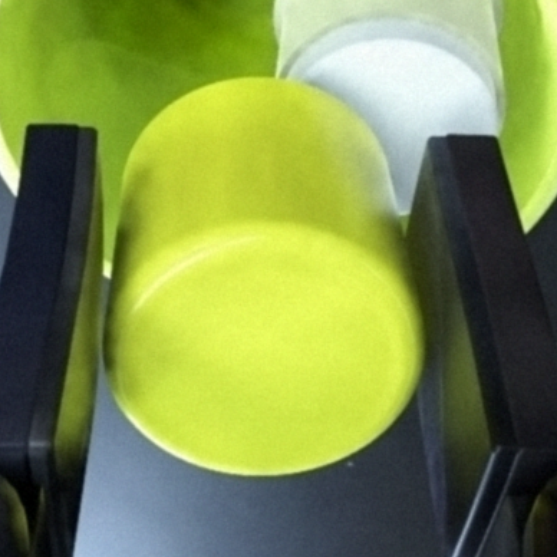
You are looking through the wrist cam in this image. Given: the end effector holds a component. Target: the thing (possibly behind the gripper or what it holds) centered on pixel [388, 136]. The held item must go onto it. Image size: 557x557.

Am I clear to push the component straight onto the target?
Not yet. Tilt the component's tail end 6° to the left and 7° away from the viewer, pivoting on its leading end. Move the component 14.6 mm to the right and 5.9 mm toward the viewer. Then guide it straight on.
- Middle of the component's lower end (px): (256, 196)
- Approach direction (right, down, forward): [0.10, -0.64, 0.76]
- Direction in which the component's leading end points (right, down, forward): [-0.01, -0.54, 0.84]
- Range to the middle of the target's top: 12.8 cm
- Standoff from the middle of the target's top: 4.9 mm
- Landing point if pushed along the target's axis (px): (259, 170)
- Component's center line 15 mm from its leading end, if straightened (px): (244, 287)
